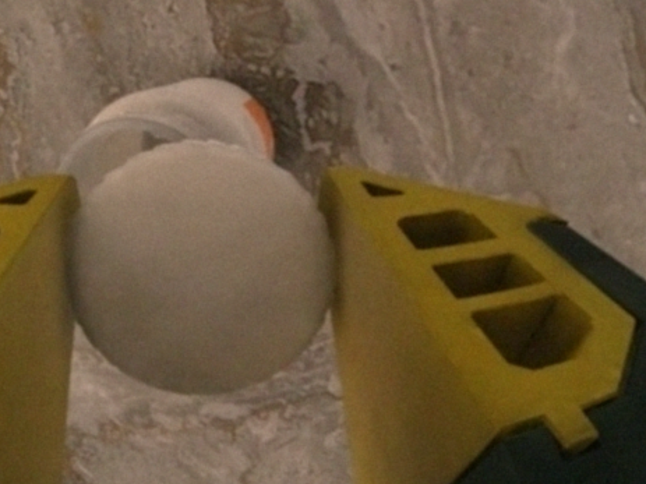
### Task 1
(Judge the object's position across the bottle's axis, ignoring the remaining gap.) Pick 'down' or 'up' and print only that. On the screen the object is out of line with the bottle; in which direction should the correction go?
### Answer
up
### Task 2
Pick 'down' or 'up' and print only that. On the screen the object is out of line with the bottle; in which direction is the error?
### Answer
down
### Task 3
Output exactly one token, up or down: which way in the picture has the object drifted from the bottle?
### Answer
down
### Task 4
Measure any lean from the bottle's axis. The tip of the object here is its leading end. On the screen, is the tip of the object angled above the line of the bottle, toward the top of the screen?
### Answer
No
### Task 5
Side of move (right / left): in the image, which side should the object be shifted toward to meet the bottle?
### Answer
Left
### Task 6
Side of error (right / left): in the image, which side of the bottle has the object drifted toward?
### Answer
Right
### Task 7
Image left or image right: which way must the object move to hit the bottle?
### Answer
Image left
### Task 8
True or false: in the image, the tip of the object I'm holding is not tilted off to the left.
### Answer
False
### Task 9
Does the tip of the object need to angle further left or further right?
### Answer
Further right
